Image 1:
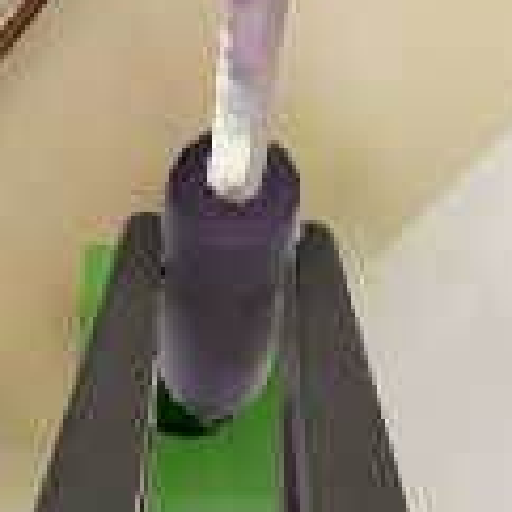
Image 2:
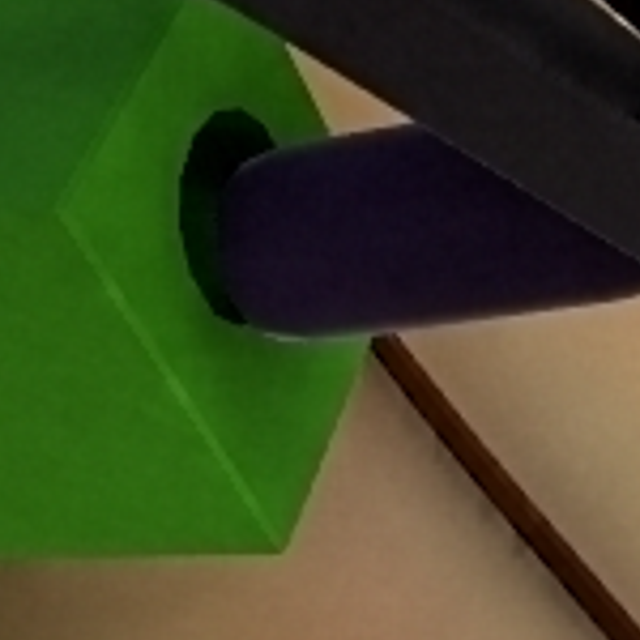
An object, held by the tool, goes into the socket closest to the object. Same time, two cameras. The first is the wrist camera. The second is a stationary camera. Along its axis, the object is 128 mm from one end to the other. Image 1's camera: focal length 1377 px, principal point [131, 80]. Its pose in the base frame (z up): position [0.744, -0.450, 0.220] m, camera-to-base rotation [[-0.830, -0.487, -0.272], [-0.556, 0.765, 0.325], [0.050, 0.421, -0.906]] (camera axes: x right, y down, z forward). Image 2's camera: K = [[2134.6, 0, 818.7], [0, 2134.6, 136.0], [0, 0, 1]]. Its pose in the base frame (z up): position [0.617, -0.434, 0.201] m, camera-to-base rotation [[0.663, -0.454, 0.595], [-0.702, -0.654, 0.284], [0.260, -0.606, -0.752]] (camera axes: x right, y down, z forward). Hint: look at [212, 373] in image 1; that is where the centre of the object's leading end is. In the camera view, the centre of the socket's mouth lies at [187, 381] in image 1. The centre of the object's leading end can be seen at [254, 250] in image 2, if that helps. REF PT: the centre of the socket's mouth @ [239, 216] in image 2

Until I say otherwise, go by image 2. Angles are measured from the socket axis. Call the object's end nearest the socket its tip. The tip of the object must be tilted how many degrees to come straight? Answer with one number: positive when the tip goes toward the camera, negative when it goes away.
+3°
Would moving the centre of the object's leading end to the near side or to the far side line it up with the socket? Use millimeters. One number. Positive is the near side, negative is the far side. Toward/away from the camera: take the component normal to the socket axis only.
-2.1
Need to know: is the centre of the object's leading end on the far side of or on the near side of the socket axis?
Near side
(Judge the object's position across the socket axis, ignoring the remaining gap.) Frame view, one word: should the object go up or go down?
up
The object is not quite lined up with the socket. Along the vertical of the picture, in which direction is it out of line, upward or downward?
Downward
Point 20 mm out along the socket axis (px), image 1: [192, 309]
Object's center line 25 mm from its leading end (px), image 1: [221, 298]
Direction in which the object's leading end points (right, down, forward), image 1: [0.01, 0.51, 0.86]
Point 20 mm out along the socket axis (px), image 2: [519, 199]
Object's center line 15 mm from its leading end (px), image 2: [459, 221]
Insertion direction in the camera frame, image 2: [-0.96, 0.07, 0.27]
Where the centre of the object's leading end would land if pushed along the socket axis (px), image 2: [224, 251]
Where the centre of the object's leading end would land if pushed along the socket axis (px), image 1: [211, 381]
